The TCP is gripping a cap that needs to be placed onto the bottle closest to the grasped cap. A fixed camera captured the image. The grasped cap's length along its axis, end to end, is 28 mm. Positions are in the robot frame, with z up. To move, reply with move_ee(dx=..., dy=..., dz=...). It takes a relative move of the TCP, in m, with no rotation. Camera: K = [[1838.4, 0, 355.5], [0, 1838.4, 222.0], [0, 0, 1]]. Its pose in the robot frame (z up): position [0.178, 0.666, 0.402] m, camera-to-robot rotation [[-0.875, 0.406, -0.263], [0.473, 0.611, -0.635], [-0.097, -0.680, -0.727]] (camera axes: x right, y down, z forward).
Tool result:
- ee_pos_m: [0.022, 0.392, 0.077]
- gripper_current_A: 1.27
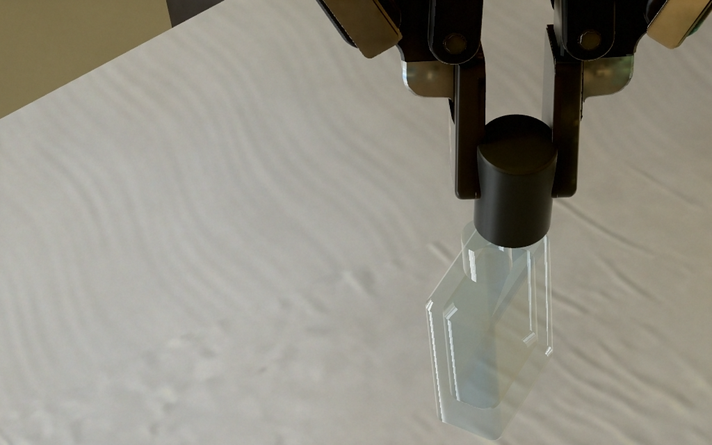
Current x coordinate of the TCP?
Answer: 0.022

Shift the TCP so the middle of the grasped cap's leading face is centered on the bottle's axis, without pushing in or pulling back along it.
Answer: move_ee(dx=0.005, dy=-0.004, dz=0.000)

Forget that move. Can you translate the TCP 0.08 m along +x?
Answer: move_ee(dx=0.080, dy=0.000, dz=0.000)
